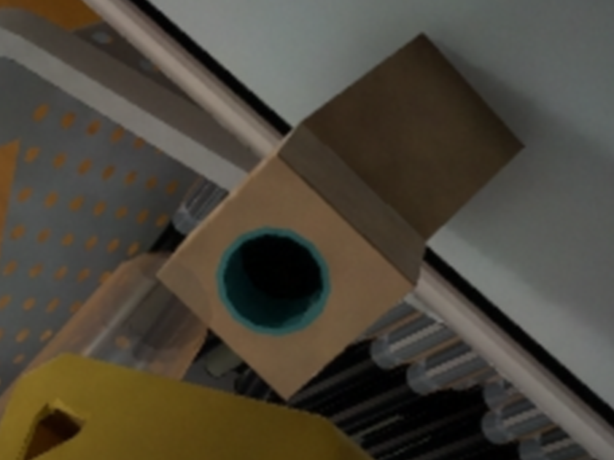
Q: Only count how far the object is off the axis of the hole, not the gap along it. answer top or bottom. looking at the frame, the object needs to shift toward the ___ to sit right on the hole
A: bottom
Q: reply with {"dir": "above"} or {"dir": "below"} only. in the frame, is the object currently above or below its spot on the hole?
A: {"dir": "above"}
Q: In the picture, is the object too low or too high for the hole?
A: It's too high in the picture.
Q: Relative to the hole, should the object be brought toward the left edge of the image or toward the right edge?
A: It should be brought toward the right edge.
